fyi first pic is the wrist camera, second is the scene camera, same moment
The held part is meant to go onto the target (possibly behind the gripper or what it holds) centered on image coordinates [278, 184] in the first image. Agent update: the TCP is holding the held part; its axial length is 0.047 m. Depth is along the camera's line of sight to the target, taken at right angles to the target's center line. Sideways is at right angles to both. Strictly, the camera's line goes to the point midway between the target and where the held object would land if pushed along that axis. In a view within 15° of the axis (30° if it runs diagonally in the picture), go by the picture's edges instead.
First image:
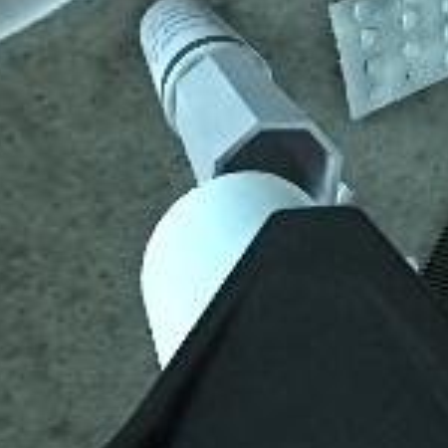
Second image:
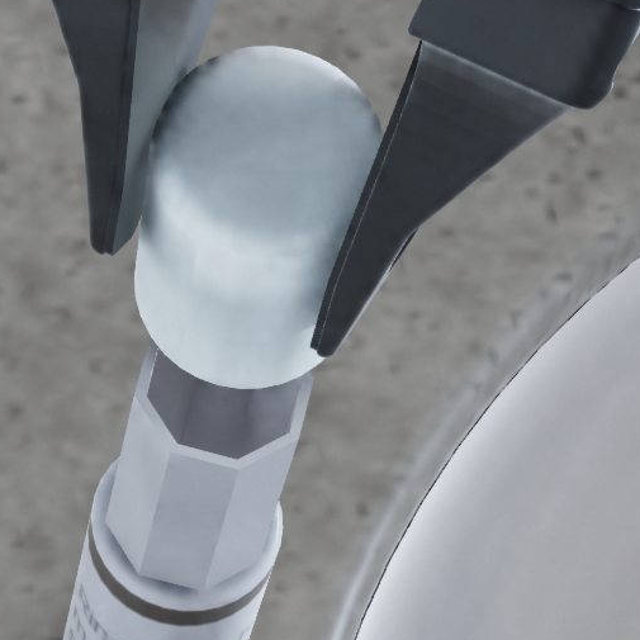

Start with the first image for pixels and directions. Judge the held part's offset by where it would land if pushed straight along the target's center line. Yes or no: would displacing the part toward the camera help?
Yes

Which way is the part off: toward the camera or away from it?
Away from the camera, 4 mm.

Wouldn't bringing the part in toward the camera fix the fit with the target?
Yes

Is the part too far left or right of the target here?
left

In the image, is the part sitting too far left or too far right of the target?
Left

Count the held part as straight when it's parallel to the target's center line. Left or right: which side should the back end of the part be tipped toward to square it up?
Left

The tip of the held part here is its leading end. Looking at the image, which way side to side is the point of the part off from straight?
Left
